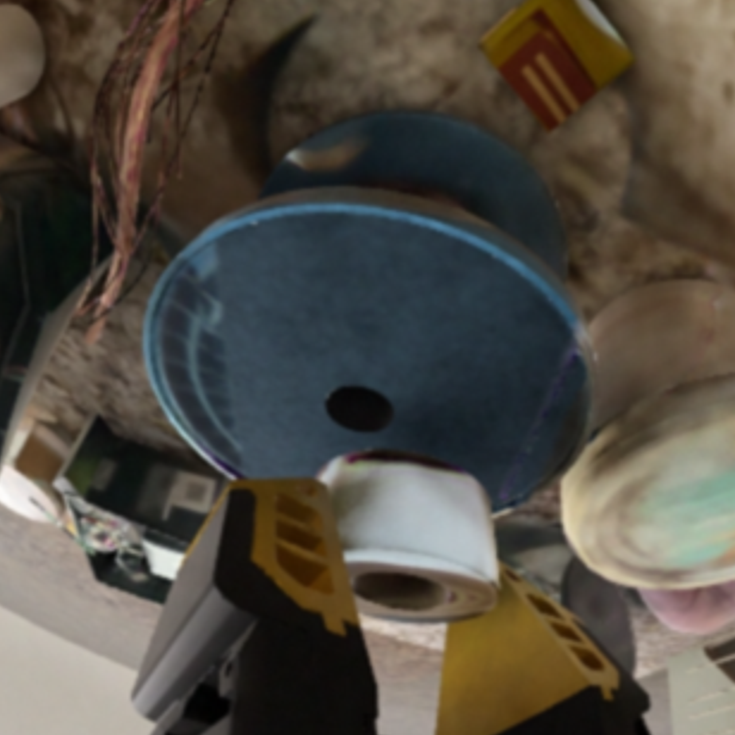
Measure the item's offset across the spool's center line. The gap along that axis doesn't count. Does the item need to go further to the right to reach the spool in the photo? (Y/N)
N

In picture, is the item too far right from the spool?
Yes

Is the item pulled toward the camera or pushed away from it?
pushed

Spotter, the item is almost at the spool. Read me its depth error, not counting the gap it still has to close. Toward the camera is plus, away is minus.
-20 mm
